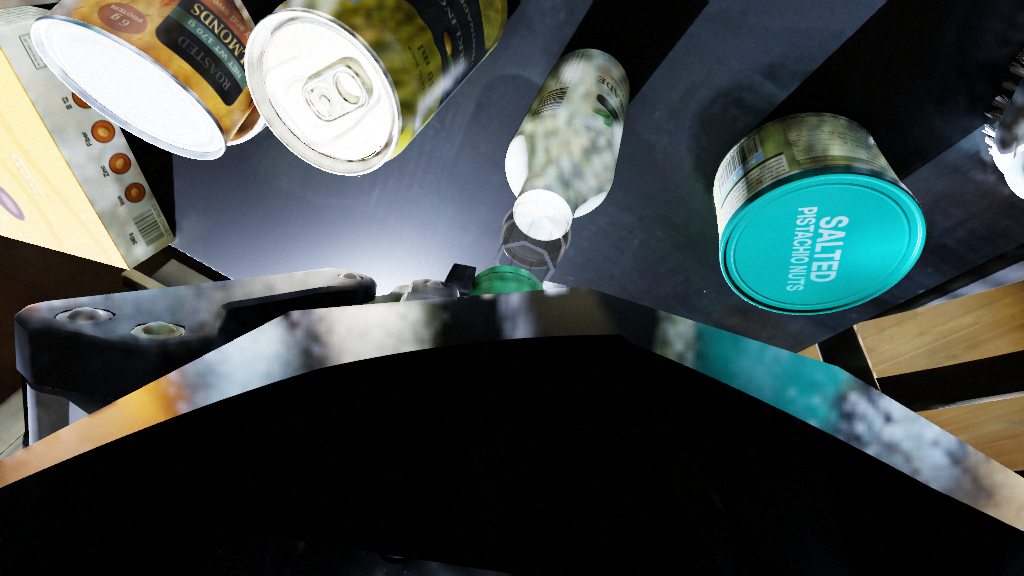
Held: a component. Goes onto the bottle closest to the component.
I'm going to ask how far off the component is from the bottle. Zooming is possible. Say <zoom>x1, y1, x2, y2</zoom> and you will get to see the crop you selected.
<zoom>460, 200, 610, 350</zoom>
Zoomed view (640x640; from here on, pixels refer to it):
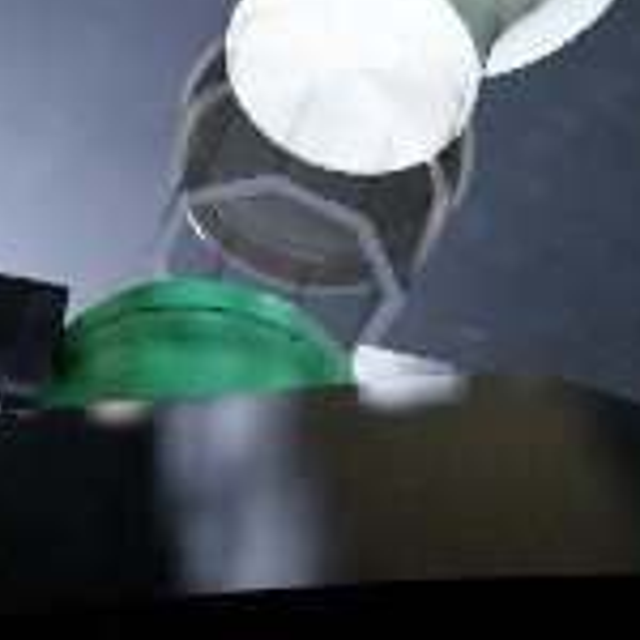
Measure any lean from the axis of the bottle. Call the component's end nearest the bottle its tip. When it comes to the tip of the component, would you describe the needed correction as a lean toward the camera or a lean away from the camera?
Toward
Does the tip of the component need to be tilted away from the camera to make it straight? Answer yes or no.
no
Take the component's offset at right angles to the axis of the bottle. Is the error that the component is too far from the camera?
Yes
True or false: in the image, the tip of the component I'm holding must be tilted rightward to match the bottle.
True
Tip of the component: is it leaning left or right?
Left.
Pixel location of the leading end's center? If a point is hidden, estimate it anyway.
x=199, y=409
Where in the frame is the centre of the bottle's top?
x=271, y=279
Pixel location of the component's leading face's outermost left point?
x=40, y=367
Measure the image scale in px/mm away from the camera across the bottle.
9.5
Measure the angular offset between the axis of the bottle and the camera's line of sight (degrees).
42
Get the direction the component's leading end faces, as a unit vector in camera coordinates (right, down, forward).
[0.08, -0.63, 0.77]
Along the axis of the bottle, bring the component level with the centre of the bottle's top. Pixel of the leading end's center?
x=236, y=311
